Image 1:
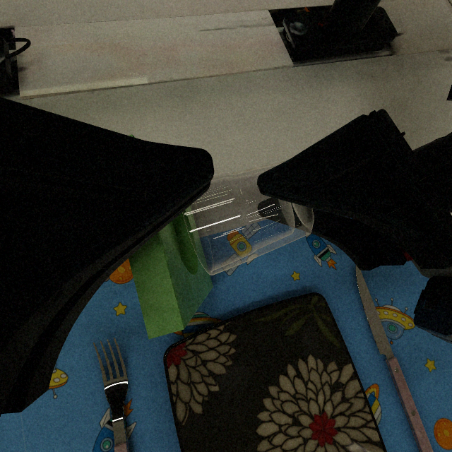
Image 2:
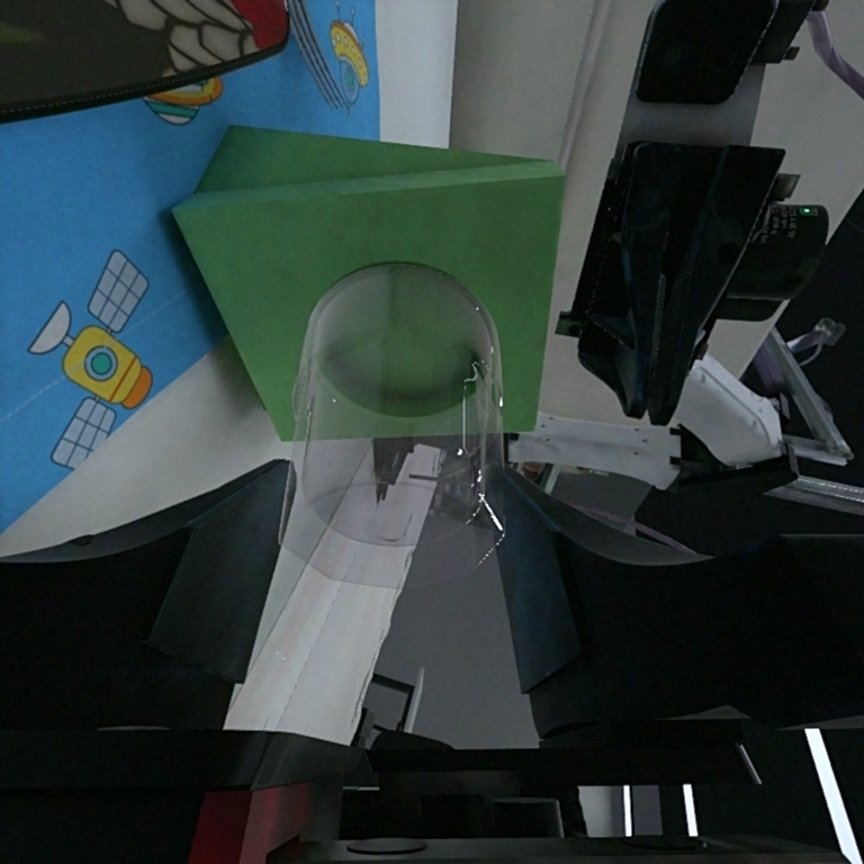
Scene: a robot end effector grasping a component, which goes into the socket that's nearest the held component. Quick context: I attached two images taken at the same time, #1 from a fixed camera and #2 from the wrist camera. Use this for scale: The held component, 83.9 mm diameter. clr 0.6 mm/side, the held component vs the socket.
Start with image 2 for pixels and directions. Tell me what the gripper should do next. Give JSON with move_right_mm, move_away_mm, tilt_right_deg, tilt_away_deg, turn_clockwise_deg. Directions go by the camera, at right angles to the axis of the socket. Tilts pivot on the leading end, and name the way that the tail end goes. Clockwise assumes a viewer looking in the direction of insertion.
{"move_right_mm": -0.6, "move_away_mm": 5.5, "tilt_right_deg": -2, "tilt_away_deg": -1, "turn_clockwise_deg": 0}
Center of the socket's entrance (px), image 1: [182, 227]
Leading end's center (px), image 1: [197, 228]
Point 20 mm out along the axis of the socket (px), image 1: [203, 221]
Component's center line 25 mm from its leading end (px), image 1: [224, 220]
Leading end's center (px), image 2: [403, 357]
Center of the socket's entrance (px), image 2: [402, 350]
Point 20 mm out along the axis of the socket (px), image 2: [399, 376]
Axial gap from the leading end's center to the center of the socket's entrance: 13.3 mm
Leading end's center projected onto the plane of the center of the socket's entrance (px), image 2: [405, 341]
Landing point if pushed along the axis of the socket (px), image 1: [183, 233]
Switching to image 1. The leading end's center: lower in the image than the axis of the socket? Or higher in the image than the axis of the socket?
Lower
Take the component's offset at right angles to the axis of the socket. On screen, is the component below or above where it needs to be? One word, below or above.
below
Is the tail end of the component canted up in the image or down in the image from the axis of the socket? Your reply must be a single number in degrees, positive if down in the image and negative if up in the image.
-1
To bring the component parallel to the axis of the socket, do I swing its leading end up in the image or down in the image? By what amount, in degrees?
Up, 1 deg
